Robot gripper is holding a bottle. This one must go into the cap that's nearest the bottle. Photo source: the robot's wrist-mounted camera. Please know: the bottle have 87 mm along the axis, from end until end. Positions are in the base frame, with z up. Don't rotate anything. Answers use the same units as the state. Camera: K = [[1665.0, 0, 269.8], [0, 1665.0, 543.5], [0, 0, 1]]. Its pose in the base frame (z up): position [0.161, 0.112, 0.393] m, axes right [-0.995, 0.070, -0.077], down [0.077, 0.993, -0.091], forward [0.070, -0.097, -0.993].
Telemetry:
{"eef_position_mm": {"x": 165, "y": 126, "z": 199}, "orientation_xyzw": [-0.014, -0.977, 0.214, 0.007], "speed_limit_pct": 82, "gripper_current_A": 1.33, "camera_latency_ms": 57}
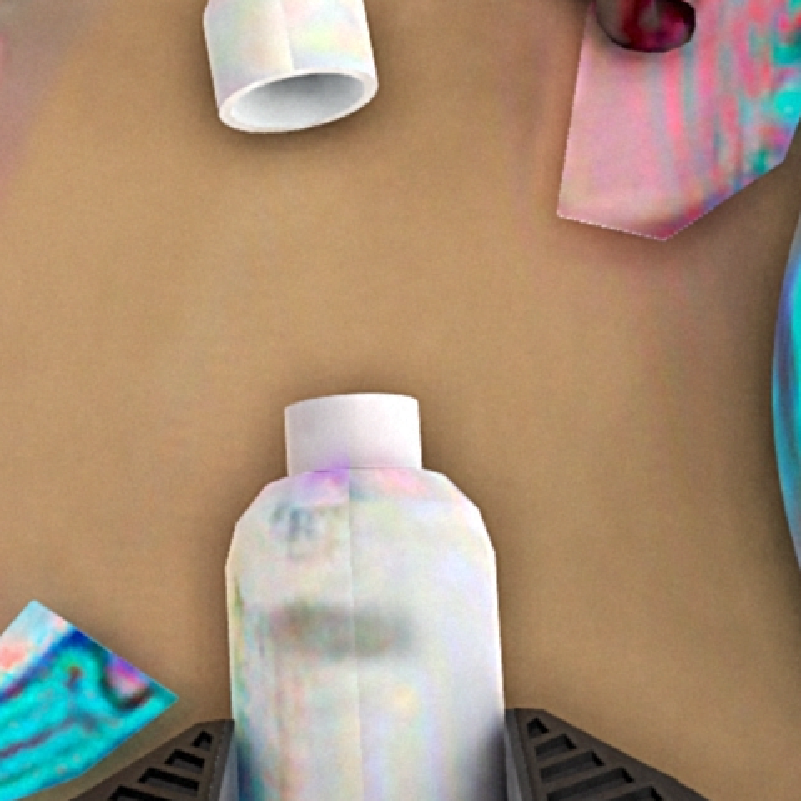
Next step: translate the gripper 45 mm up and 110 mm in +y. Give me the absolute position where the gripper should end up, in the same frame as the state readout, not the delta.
{"x": 165, "y": 236, "z": 244}

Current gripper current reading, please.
1.33 A
